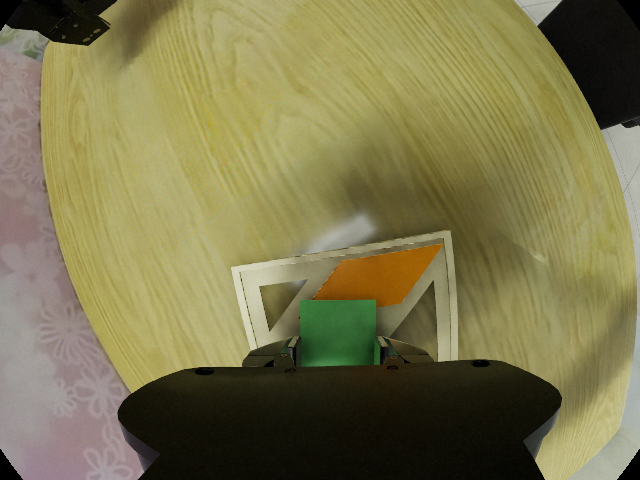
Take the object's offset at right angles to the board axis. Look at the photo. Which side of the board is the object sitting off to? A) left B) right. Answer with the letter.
A

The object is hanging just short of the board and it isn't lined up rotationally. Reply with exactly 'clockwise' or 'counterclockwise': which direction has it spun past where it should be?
clockwise

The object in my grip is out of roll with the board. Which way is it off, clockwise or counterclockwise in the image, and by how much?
Clockwise, by 9°.

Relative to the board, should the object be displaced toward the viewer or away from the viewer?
Away from the viewer

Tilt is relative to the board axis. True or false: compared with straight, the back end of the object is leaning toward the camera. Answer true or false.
true

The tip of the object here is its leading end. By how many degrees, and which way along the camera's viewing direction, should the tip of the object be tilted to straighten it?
11° toward the camera
